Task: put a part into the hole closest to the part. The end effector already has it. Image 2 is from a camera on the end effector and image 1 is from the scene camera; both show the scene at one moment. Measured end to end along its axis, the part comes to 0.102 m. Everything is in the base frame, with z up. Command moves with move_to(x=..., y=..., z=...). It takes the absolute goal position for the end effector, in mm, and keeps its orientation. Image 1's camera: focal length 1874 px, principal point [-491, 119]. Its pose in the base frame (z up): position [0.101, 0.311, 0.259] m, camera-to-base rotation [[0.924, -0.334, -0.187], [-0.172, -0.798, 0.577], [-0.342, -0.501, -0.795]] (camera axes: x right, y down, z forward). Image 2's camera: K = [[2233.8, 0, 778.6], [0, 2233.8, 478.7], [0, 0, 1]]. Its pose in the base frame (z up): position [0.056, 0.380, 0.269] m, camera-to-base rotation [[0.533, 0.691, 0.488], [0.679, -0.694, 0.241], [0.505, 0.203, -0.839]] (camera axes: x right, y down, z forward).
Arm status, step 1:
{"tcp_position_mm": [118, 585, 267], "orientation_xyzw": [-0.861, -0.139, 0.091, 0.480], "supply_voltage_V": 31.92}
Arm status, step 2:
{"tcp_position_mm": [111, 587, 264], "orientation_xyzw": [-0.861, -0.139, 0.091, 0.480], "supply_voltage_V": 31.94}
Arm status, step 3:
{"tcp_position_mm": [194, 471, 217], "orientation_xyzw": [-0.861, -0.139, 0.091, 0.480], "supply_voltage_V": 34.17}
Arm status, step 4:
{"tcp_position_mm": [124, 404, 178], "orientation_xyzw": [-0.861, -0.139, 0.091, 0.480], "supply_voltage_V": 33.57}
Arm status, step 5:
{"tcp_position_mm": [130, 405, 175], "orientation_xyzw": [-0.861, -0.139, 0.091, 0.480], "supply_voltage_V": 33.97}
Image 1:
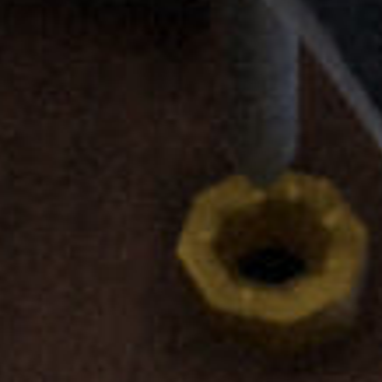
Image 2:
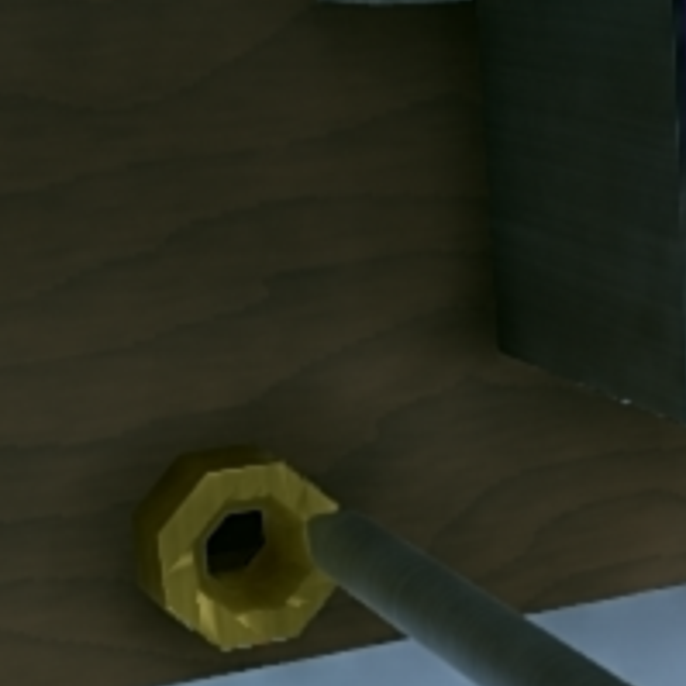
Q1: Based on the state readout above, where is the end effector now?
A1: [130, 405, 175]

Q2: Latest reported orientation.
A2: [-0.861, -0.139, 0.091, 0.480]

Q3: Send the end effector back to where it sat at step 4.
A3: move_to(x=124, y=404, z=178)

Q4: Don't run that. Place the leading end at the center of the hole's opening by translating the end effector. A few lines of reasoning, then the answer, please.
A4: Now at [130, 405, 175]
Move by [-2, -6, -1]
x: 130 - 2 = 128
y: 405 - 6 = 399
z: 175 - 1 = 174
Answer: move_to(x=128, y=399, z=174)

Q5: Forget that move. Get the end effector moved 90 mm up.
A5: move_to(x=130, y=405, z=265)
